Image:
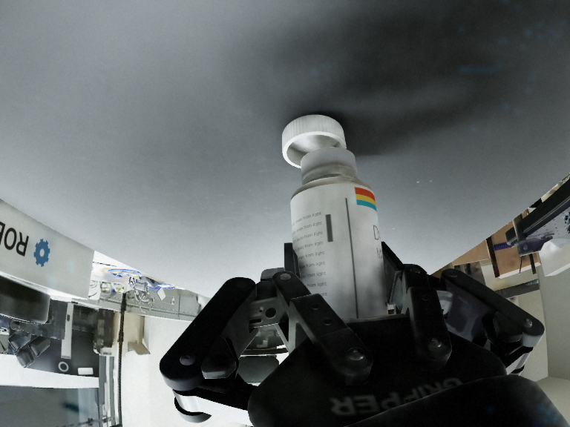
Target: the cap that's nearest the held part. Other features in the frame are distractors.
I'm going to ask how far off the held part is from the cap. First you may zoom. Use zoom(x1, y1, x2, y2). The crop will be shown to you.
zoom(170, 70, 480, 380)
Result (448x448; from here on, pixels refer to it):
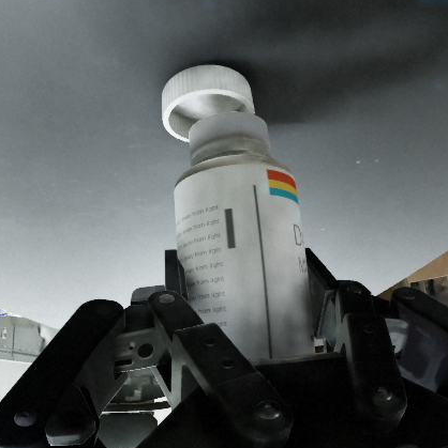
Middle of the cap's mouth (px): (208, 119)
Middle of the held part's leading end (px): (228, 132)
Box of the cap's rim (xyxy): [168, 93, 249, 141]
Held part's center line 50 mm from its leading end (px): (240, 243)
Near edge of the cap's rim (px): (204, 93)
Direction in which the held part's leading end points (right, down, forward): [-0.04, -0.94, 0.33]
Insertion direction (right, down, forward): [-0.03, -0.91, 0.41]
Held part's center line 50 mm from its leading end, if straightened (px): (240, 240)
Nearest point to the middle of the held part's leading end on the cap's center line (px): (209, 125)
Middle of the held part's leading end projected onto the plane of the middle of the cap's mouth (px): (227, 126)
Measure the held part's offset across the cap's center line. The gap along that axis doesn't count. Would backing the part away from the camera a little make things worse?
Yes
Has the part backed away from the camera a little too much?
Yes
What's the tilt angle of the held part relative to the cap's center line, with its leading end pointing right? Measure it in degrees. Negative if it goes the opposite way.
0
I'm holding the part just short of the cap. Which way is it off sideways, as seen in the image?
Right.
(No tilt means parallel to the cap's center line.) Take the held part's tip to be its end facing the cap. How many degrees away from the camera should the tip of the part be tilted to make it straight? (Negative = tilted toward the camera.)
5°
